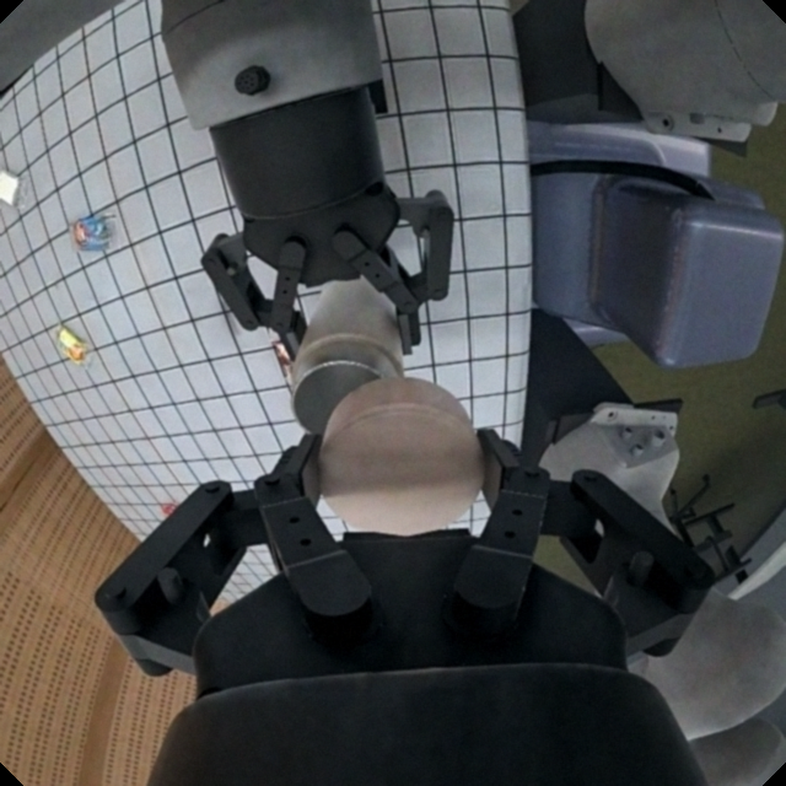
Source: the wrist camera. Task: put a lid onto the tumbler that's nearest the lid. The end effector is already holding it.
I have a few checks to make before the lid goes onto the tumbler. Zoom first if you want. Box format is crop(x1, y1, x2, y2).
crop(280, 210, 670, 600)
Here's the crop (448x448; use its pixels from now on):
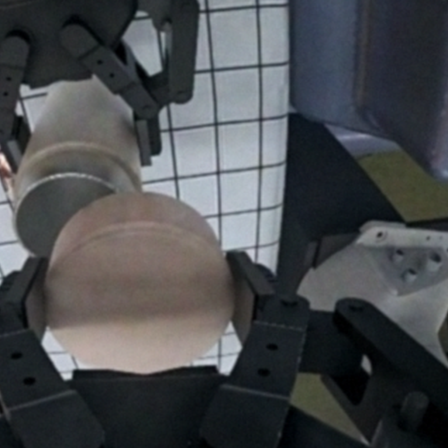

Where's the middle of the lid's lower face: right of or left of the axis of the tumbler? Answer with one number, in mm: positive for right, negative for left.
+26.0

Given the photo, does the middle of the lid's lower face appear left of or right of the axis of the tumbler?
right

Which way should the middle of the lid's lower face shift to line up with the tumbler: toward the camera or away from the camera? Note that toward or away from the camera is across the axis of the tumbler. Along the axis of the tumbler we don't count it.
away

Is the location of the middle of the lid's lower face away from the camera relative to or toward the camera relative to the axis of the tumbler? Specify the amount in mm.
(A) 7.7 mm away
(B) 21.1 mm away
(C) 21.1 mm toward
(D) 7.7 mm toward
D

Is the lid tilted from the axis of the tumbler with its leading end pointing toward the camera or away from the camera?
away

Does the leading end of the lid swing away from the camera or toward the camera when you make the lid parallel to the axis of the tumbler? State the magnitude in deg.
toward, 11 degrees

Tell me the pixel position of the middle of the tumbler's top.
x=74, y=227

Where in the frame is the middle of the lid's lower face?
x=137, y=269

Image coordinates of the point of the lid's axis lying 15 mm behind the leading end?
x=138, y=293

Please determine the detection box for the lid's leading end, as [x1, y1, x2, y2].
[52, 190, 221, 333]

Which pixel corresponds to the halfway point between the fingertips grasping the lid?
x=137, y=280

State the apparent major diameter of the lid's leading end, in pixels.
169 px

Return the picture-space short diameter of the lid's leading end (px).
143 px

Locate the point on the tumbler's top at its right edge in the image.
x=138, y=229

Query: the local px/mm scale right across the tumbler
2.2

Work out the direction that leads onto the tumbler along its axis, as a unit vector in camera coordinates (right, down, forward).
[-0.03, -0.59, 0.80]

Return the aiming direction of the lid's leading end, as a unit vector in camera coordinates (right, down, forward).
[-0.01, -0.42, 0.91]

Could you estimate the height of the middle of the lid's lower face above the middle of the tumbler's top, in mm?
33.1 mm

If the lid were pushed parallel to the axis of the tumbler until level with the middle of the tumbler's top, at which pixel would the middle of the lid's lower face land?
x=134, y=215

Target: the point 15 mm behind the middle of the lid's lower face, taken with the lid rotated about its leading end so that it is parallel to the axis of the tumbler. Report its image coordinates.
x=139, y=299
